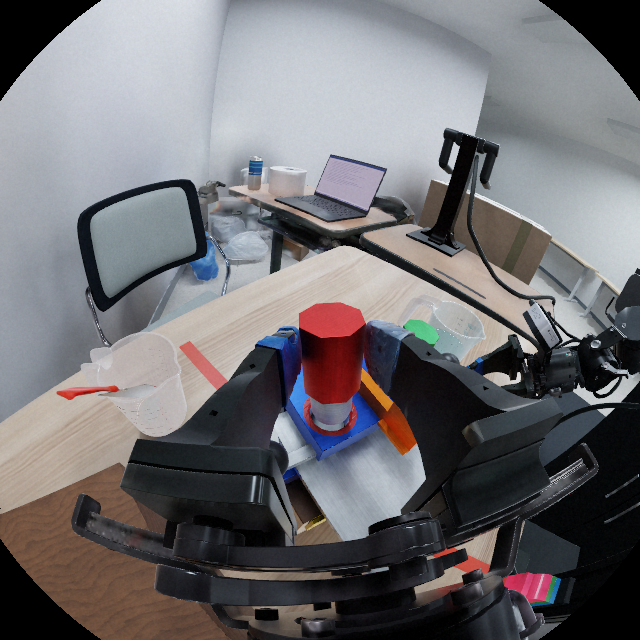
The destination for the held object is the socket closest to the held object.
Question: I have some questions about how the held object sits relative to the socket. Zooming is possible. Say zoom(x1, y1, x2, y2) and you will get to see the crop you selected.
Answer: zoom(260, 300, 440, 480)
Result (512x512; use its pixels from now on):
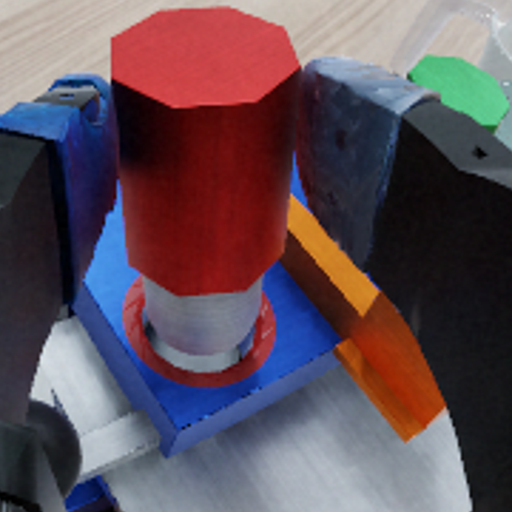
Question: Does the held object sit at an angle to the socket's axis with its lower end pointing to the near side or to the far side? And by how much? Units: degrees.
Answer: Near side, 3°
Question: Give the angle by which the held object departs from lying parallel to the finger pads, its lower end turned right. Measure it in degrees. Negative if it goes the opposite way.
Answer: 0
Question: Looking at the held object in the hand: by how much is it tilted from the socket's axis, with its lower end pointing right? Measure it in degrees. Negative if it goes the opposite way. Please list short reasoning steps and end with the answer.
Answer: Lower end at x=202, y=316
50 mm back along its center line: x=203, y=122
If it were straight, that would be at x=260, y=148
The difference has a component of 64.0 px left
At about 6.29 px/mm, that's 64.0 / 6.29 = 10.2 mm
Its top leans asin(10.2 / 50) = 12° that way, so its lower end points right
So: 12
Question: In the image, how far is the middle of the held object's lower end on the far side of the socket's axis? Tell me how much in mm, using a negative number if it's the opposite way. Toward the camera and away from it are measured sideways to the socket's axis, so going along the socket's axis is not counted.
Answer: -2.6
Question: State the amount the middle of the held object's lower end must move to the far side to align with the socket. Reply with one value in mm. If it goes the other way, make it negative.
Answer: 2.6
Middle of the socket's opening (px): x=200, y=318
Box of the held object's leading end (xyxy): [150, 278, 254, 358]
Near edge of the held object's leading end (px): x=187, y=356
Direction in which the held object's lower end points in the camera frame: [0.03, 0.85, 0.53]
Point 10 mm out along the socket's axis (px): x=209, y=293
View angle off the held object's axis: 38°
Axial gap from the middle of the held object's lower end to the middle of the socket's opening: 5.0 mm
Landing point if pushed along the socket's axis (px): x=198, y=328
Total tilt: 12°
